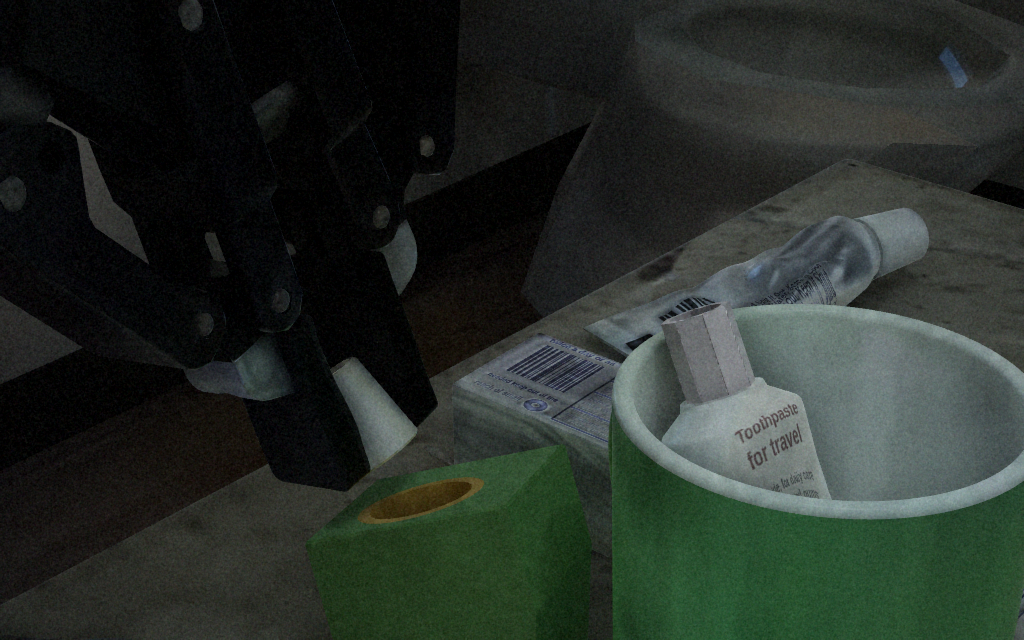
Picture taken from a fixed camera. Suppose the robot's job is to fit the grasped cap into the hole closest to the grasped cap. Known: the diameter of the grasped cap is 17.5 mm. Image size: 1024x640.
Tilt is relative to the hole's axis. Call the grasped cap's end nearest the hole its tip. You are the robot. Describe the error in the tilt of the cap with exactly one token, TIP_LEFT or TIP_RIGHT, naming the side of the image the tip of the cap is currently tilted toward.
TIP_RIGHT
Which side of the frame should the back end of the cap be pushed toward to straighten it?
Right
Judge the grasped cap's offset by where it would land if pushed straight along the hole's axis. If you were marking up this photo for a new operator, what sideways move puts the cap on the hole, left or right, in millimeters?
Right, 4.7 mm
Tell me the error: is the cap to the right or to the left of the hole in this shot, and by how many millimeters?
To the left, 4.7 millimeters
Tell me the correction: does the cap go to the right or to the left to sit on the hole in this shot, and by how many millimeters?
To the right, 4.7 millimeters
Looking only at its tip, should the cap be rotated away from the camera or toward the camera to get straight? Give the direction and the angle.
Away from the camera, 3°
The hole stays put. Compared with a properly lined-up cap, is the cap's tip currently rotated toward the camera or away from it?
The tip is rotated 3° toward the camera.
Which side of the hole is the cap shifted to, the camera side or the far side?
The far side, 3.6 mm.
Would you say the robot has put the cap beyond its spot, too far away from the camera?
Yes
